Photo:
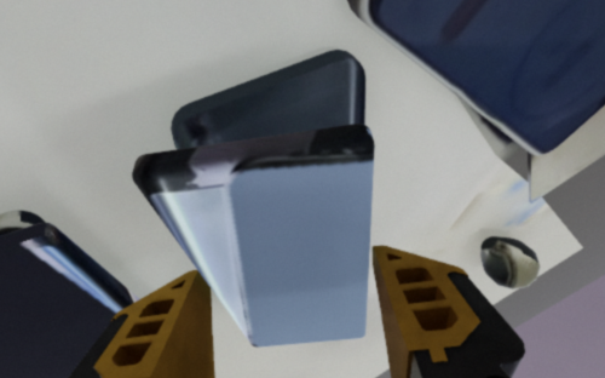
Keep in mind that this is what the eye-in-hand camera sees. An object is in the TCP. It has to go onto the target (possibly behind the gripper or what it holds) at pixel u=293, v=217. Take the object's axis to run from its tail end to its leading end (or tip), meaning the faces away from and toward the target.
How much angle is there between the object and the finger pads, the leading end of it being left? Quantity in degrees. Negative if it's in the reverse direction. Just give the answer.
0
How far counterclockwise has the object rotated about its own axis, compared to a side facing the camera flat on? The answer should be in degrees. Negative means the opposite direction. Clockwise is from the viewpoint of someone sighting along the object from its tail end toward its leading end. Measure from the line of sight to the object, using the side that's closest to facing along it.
7
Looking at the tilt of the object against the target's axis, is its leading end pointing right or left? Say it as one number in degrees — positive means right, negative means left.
15
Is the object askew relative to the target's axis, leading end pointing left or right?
right
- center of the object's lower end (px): (282, 264)
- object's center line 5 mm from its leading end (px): (283, 274)
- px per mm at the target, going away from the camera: 1.4
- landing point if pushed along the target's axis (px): (267, 225)
